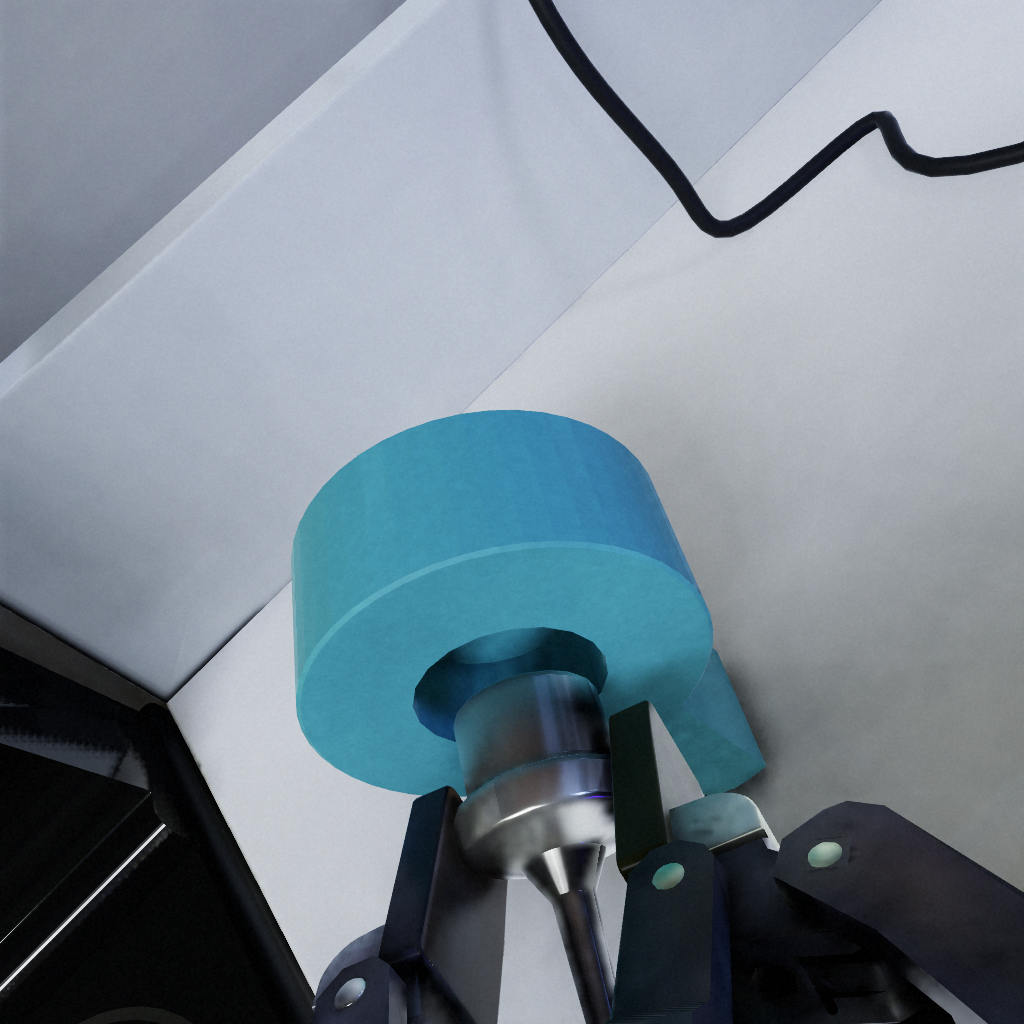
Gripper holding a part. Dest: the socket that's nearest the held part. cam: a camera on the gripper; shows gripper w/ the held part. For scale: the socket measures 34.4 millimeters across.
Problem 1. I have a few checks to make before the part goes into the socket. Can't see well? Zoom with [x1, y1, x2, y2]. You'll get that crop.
[330, 484, 870, 1024]
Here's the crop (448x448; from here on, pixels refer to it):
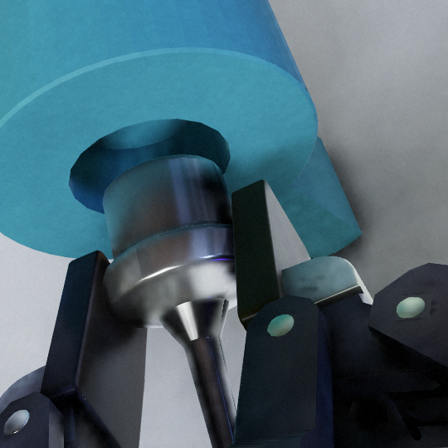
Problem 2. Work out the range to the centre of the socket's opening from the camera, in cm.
16.4 cm
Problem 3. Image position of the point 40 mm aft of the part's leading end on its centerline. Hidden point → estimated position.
(212, 382)
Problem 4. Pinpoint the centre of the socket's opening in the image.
(150, 171)
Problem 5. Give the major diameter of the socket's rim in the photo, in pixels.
163 px
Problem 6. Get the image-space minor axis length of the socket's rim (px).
92 px
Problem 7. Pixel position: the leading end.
(161, 184)
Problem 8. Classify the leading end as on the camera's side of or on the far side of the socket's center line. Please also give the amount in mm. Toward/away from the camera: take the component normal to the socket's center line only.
far side, 3 mm
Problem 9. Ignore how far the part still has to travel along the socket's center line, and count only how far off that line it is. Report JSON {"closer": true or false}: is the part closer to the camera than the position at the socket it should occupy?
{"closer": false}
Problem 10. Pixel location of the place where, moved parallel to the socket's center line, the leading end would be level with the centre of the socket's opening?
(159, 175)
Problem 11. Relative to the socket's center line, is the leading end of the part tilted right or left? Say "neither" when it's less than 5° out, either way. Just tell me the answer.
neither
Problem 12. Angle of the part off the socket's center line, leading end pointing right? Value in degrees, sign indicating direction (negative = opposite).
-1
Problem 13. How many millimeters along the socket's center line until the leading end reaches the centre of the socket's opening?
2 mm
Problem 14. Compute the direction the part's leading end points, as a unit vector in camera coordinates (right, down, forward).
[-0.22, -0.75, 0.62]
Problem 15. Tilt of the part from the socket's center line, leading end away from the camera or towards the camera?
towards
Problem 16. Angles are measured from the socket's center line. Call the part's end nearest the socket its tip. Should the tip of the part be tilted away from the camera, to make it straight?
Yes
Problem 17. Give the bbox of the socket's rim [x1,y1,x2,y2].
[69, 119, 229, 216]
